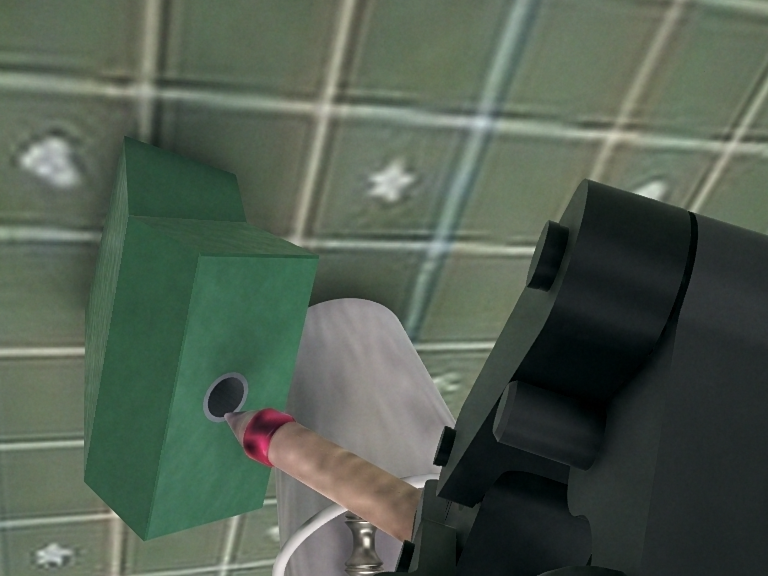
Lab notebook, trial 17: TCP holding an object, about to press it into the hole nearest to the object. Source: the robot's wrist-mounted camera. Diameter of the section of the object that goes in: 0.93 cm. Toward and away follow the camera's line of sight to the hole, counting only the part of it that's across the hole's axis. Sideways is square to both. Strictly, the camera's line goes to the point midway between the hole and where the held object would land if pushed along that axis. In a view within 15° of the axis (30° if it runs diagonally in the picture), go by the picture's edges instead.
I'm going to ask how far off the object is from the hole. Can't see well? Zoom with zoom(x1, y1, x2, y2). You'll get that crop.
zoom(120, 310, 320, 510)
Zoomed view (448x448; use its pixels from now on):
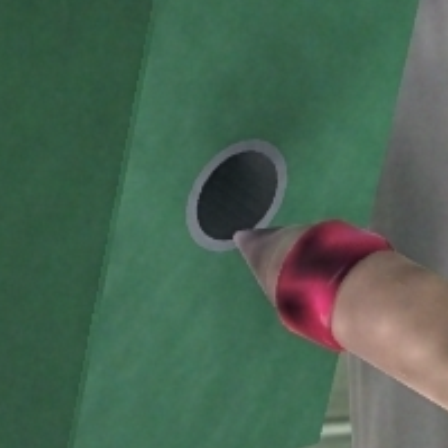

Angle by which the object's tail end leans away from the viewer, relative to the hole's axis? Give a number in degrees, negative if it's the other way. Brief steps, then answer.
If it were straight, the object would be seen about 46° from end-on
It's seen about 51° from end-on
Its tail end leans 51 - 46 = 5° away from the viewer, so its leading end points toward the viewer
Answer: 5

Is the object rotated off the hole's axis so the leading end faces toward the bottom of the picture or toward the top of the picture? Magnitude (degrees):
Down, 5 degrees

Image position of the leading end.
(236, 234)

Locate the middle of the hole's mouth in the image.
(237, 195)

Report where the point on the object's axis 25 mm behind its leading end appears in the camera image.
(410, 330)

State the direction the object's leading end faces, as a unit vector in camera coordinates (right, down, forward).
[-0.79, -0.29, 0.55]

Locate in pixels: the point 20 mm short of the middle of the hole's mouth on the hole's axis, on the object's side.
(355, 277)

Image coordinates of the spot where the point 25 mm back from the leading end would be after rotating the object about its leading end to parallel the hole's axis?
(387, 344)

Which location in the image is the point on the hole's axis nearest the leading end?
(254, 207)

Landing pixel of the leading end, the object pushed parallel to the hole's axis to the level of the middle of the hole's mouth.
(220, 222)
